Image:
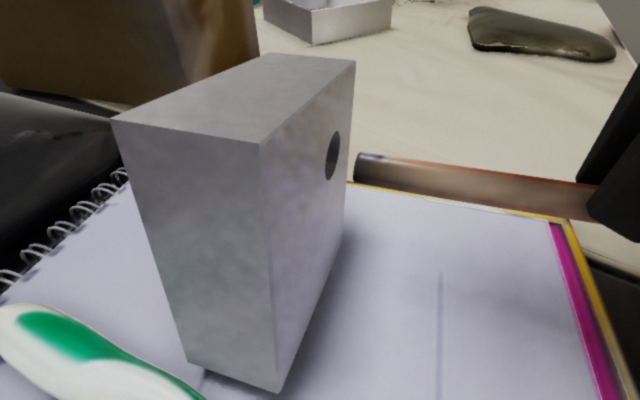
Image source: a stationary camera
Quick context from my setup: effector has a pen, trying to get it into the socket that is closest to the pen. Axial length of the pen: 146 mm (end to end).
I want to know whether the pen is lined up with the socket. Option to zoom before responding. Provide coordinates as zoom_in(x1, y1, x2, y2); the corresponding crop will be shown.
zoom_in(290, 90, 490, 290)
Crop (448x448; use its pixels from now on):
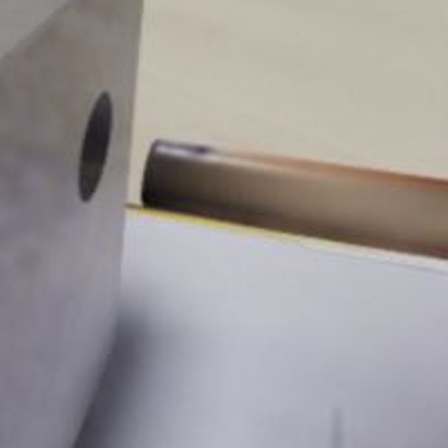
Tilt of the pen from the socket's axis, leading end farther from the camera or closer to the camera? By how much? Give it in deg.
Farther, 2 degrees
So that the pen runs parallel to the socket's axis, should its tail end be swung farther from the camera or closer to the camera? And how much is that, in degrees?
Farther, 2 degrees
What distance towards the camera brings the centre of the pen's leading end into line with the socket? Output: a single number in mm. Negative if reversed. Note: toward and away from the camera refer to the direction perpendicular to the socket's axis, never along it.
+3
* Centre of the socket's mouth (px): (96, 147)
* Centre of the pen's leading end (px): (150, 172)
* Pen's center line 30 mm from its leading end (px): (399, 211)
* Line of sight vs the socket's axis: 77 degrees
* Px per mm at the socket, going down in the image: 8.0
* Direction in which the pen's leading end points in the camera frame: [-0.94, -0.18, 0.27]
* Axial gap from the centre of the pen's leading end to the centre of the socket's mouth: 7 mm
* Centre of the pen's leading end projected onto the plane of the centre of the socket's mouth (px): (99, 164)
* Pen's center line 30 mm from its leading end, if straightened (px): (397, 215)
